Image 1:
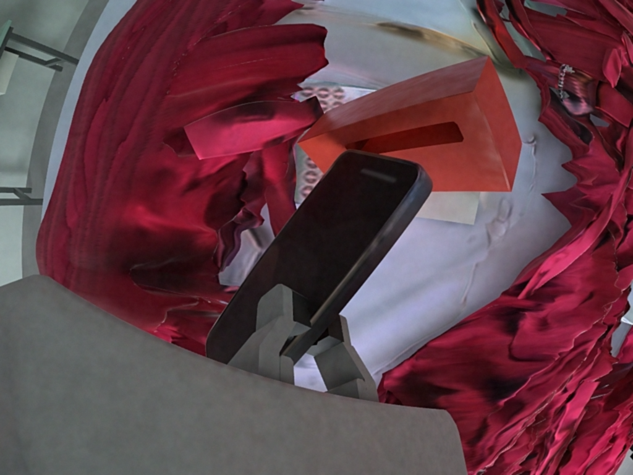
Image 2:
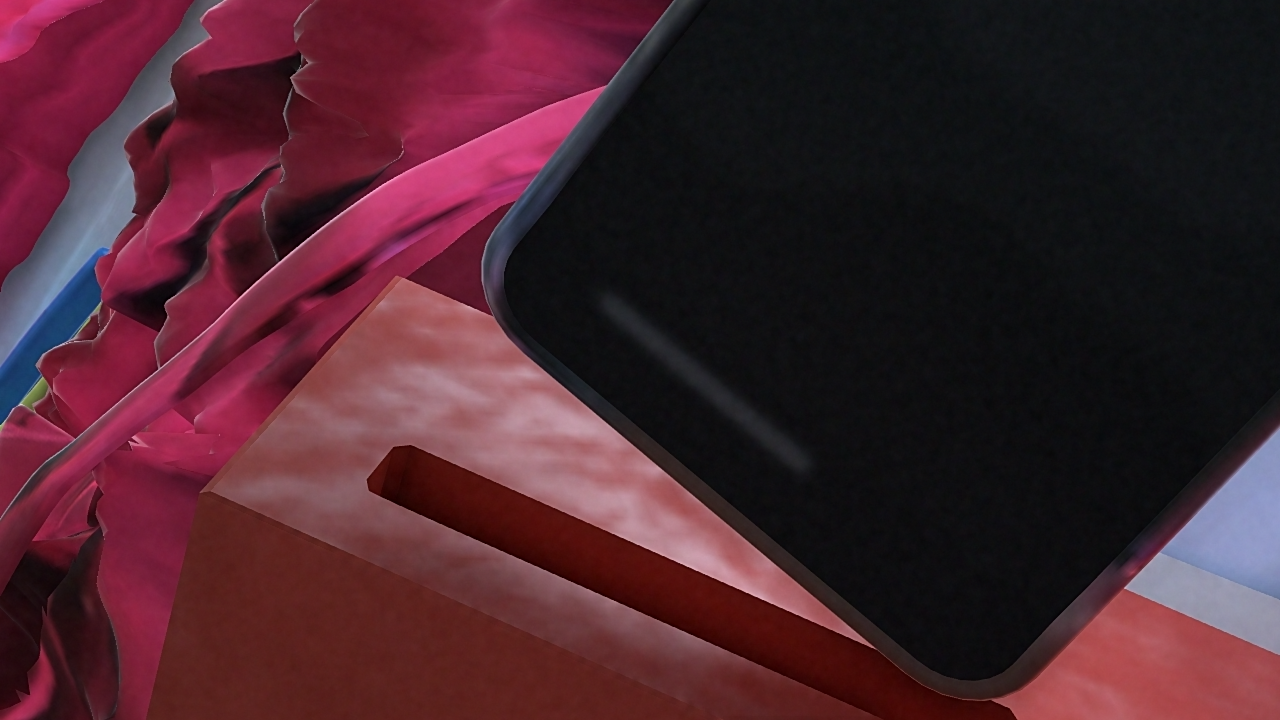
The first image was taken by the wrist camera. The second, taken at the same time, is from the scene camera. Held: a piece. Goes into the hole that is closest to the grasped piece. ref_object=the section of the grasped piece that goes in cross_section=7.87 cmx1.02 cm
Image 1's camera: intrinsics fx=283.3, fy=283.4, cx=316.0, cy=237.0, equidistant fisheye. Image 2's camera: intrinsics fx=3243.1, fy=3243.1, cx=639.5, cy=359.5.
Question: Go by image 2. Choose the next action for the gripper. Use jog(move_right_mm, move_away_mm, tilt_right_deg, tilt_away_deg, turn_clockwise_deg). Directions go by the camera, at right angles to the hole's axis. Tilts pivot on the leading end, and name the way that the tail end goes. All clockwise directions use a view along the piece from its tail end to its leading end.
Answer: jog(0.2, 0.0, -20, -7, 0)
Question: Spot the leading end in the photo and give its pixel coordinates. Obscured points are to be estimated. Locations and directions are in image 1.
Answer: (384, 158)
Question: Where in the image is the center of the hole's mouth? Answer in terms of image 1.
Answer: (395, 141)
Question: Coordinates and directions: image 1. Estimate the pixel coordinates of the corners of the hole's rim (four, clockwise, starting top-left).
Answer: (343, 144), (455, 120), (465, 141), (353, 158)
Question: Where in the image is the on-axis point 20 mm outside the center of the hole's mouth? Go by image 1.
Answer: (379, 165)
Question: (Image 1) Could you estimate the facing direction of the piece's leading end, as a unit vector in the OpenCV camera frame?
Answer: [0.60, -0.79, -0.07]
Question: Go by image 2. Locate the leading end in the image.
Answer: (721, 504)
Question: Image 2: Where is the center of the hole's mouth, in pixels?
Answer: (690, 600)
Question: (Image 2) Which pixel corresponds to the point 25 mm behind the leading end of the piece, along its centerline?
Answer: (857, 351)
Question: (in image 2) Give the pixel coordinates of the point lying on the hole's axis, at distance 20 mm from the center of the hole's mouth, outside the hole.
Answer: (737, 465)
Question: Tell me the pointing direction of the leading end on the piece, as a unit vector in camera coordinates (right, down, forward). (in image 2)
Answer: [-0.59, 0.69, 0.42]
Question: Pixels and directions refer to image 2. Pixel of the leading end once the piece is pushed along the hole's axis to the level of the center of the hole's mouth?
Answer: (688, 600)
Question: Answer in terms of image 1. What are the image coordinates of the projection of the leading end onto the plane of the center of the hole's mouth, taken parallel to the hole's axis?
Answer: (395, 141)
